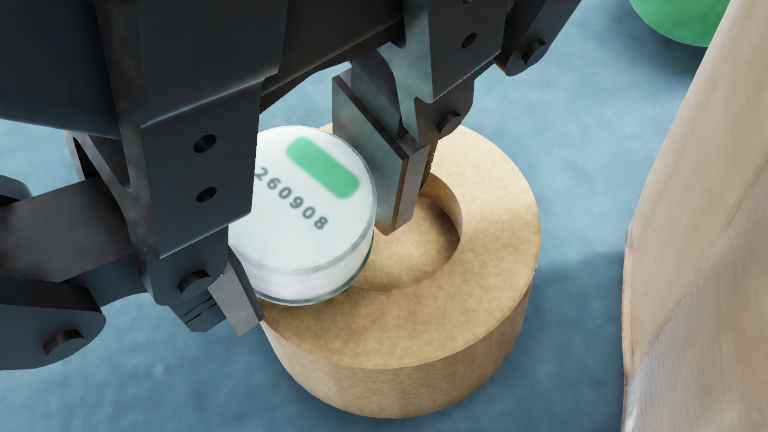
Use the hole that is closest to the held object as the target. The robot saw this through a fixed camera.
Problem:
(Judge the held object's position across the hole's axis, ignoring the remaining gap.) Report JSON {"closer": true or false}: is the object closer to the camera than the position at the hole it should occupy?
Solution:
{"closer": true}

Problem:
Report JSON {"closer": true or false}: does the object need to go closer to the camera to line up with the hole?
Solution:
{"closer": false}

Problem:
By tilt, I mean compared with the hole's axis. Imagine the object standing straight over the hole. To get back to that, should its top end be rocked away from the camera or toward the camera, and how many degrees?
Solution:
Away from the camera, 14 degrees.

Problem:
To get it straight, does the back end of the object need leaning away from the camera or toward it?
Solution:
Away from the camera

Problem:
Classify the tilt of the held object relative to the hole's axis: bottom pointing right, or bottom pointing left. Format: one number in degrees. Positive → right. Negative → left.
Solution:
-6

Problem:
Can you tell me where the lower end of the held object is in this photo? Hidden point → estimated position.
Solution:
(298, 232)

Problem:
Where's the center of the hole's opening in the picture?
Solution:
(385, 221)

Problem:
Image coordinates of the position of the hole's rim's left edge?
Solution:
(309, 238)

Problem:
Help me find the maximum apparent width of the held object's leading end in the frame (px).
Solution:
152

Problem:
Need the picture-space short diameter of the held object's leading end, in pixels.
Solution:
140

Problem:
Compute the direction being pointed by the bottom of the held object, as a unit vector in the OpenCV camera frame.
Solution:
[-0.08, 0.39, 0.92]

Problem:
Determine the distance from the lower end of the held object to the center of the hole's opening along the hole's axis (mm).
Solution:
6.9

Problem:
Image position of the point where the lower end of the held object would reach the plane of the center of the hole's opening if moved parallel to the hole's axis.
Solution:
(303, 249)

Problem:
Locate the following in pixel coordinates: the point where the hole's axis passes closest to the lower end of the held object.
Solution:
(383, 204)

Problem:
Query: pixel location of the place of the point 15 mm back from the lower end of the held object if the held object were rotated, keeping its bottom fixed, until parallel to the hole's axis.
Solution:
(284, 192)
